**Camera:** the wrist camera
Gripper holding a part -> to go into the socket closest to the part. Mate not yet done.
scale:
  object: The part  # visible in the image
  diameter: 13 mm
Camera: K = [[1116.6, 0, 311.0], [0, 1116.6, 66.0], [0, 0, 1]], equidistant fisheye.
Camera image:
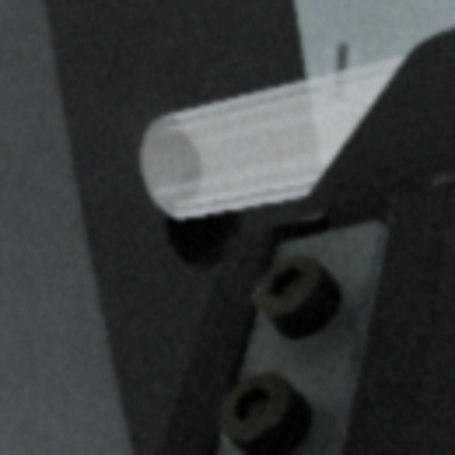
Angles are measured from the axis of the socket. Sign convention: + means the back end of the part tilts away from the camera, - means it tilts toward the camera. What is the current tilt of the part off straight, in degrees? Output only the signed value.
+6
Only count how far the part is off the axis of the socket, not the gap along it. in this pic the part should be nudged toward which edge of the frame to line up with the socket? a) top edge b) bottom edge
b
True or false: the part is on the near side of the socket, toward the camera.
True
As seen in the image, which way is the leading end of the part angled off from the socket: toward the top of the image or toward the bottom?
bottom
